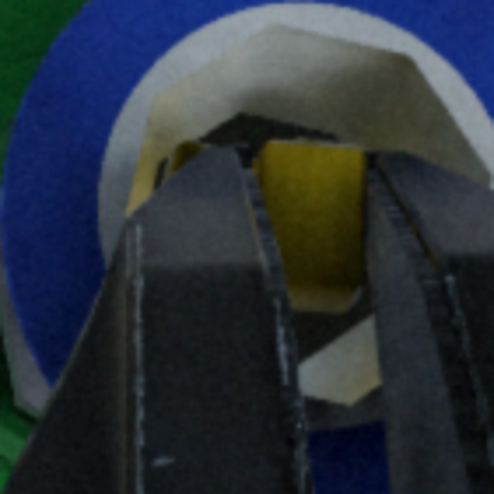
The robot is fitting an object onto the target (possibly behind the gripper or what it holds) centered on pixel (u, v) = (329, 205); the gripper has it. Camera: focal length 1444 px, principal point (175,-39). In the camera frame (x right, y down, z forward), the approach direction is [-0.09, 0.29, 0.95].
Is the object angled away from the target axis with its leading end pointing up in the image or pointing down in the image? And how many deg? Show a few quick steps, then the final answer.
Leading end at (304,240)
10 mm back along its center line: (314,203)
If it were straight, that would be at (330,226)
The difference has a component of 22.5 px up in the image
At about 14.45 px/mm, that's 22.5 / 14.45 = 1.6 mm
Its tail end leans asin(1.6 / 10) = 9° that way, so its leading end points down in the image
Final answer: 9 degrees down
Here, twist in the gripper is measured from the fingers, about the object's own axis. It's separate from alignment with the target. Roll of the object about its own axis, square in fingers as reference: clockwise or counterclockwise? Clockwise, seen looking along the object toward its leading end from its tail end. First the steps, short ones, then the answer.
Across its leading end, its midline runs from (252,236) to (357,244)
Square in the fingers, that would run from (252,242) to (357,239)
So it's rolled about 6° clockwise
Final answer: clockwise
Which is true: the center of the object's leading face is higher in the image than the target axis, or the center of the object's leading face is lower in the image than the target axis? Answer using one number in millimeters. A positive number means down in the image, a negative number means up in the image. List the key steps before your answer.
Leading end at (304,240), target at (329,205)
Gap along the axis ≈ 8.7 mm
Pushed straight on, it lands at (285,251)
Its miss has a component of 46.9 px down in the image
Scale that way ≈ 12.26 px/mm
Offset = 46.9 / 12.26 = 3.8 mm
Final answer: 3.8
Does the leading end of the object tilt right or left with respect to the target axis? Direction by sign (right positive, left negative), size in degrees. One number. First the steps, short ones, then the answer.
Leading end at (304,240)
10 mm back along its center line: (314,203)
If it were straight, that would be at (330,226)
The difference has a component of 15.0 px left
At about 14.14 px/mm, that's 15.0 / 14.14 = 1.1 mm
Its tail end leans asin(1.1 / 10) = 6° that way, so its leading end points right
Final answer: 6
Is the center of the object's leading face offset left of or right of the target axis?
left
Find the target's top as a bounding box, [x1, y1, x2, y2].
[273, 132, 382, 279]
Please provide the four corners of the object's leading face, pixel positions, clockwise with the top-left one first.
(256,167), (359,175), (355,317), (247,308)
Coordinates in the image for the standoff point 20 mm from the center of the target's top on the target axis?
(384,169)
